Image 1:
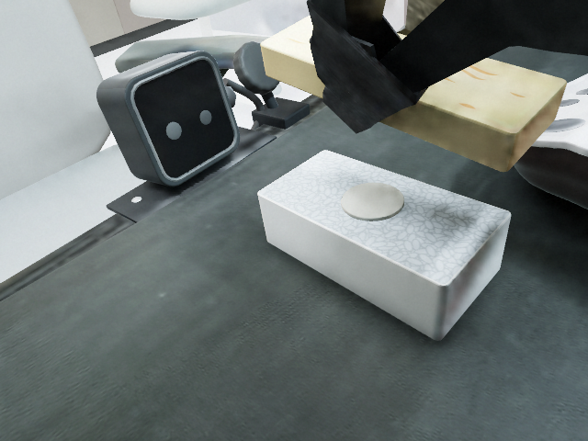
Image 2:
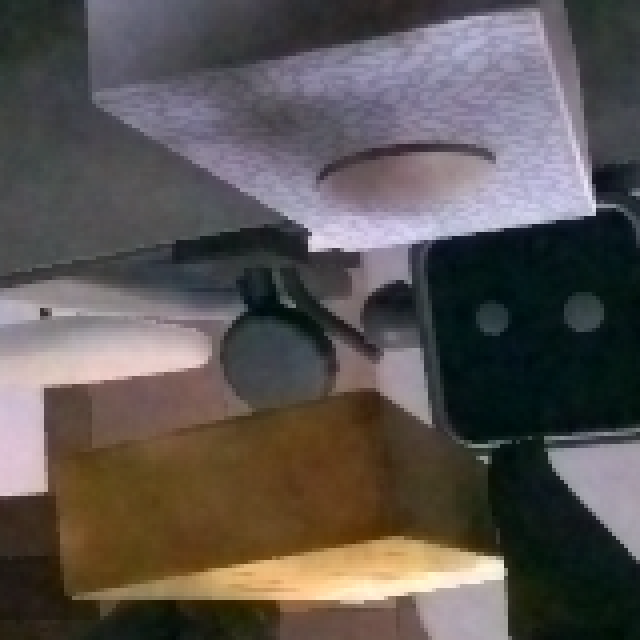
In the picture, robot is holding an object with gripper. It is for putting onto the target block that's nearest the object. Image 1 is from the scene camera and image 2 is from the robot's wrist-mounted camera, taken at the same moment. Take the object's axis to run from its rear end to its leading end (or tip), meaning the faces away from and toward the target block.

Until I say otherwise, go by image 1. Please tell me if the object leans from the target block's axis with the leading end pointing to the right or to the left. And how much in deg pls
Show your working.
Leading end at (393, 96)
10 mm back along its center line: (395, 61)
If it were straight, that would be at (393, 58)
The difference has a component of 1.5 px to the right
At about 4.03 px/mm, that's 1.5 / 4.03 = 0.4 mm
Its rear end leans asin(0.4 / 10) = 2° that way, so its leading end points to the left
Answer: left, 2°
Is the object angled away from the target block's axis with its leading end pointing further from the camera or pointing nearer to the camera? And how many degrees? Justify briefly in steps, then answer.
If it were straight, the object would be seen about 67° from end-on
It's seen about 58° from end-on
Its rear end leans 67 - 58 = 9° nearer to the camera, so its leading end points further from the camera
Answer: further, 9°
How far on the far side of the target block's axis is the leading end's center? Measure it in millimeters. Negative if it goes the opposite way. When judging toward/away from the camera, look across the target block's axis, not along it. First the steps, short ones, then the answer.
Image 1: leading end at (393, 96), target block at (372, 199)
Image 2: leading end at (356, 474), target block at (407, 181)
Let g be the gap along the axis, d the offset away from image 1's camera, and s the offset to the right in image 1
s ≈ 6.0 mm
In image 1 it looks 27.6 mm out along the axis: 0.82 g + 0.58 d - 0.02 s = 27.6
In image 2 it looks -8.1 mm across the axis (right is positive): -0.67 d - 0.74 s = -8.1
Solving: g = 29.9 mm, d = 5.5 mm
Answer: 5.5
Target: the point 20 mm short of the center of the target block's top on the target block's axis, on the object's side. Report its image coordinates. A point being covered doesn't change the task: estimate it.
(371, 140)
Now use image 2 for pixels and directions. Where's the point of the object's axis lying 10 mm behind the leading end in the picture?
(372, 574)
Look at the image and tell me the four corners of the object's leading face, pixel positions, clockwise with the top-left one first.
(42, 450), (373, 376), (531, 487), (349, 522)
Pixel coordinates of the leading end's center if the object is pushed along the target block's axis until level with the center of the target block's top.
(332, 189)
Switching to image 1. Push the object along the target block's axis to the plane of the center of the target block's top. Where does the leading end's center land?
(392, 188)
